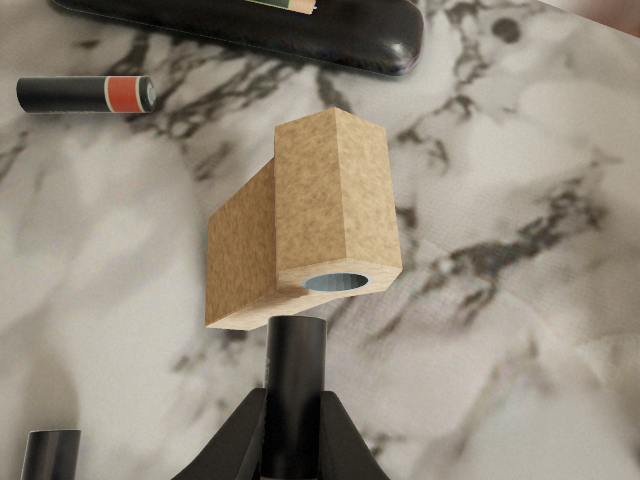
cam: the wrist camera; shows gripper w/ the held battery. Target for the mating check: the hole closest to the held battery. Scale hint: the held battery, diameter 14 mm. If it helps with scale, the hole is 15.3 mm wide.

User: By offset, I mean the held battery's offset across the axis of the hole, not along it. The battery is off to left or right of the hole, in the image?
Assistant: Left
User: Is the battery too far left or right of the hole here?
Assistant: left
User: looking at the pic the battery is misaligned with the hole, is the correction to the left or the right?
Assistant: to the right
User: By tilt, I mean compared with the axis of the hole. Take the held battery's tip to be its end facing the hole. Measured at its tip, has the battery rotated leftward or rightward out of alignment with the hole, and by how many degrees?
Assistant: Rightward, 5°
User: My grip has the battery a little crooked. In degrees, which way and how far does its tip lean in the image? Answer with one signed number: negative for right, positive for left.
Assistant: -5°
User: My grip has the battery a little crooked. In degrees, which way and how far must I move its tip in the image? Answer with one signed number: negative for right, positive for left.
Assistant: 5°
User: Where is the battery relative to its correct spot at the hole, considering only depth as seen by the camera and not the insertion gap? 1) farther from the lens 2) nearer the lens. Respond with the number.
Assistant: 1
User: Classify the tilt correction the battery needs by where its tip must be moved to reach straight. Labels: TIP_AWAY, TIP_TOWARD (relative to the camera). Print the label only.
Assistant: TIP_AWAY
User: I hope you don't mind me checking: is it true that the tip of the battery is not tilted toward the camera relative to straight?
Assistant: No
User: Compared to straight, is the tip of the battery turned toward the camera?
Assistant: Yes
